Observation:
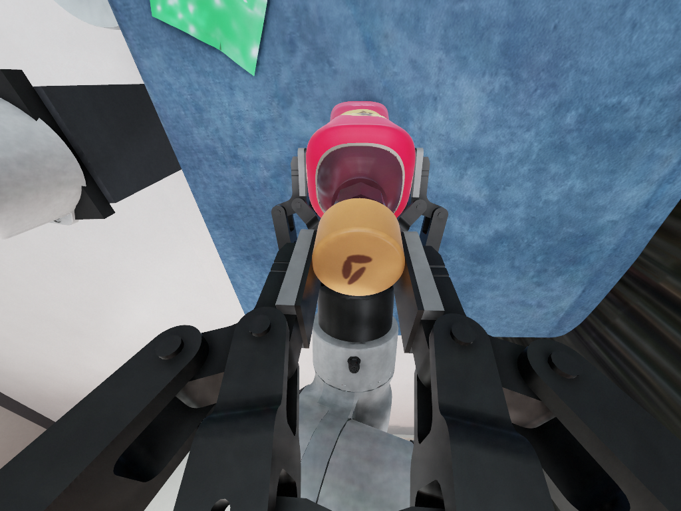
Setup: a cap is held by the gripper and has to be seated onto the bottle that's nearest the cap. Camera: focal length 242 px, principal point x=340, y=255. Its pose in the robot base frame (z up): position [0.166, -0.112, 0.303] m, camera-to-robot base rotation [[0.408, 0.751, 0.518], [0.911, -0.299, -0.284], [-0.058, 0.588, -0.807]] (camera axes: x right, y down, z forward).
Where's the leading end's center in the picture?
x=358, y=234
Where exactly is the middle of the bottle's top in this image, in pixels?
x=359, y=222
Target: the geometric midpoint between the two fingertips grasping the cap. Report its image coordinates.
x=357, y=259
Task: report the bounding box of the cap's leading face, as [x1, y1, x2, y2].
[317, 197, 399, 263]
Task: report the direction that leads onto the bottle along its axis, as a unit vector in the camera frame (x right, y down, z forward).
[0.06, -0.59, 0.81]
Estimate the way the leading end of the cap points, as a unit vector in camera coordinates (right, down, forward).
[0.07, -0.67, 0.74]
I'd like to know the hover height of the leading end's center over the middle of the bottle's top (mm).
12.7 mm
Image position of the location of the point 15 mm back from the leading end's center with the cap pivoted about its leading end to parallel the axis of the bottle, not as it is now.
x=358, y=258
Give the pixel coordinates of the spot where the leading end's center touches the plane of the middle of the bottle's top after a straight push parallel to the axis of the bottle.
x=358, y=218
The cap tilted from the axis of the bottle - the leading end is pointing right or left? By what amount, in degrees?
Right, 0.8°
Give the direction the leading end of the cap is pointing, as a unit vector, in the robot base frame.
[-0.09, 0.05, -0.99]
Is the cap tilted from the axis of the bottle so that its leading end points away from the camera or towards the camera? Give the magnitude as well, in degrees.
Towards, 5.7°
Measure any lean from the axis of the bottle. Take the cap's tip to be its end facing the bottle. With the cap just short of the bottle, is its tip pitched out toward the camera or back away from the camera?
Out toward the camera
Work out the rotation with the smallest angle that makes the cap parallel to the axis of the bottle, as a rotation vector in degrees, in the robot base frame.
[-3, -5, 0]
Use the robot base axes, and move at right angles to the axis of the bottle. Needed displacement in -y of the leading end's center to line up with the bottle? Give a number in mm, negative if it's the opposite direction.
0.2
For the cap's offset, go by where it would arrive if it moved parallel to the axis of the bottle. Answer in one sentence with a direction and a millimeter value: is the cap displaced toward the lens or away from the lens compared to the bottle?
It is displaced 2.1 mm toward the lens.
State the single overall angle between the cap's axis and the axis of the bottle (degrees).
5.8°
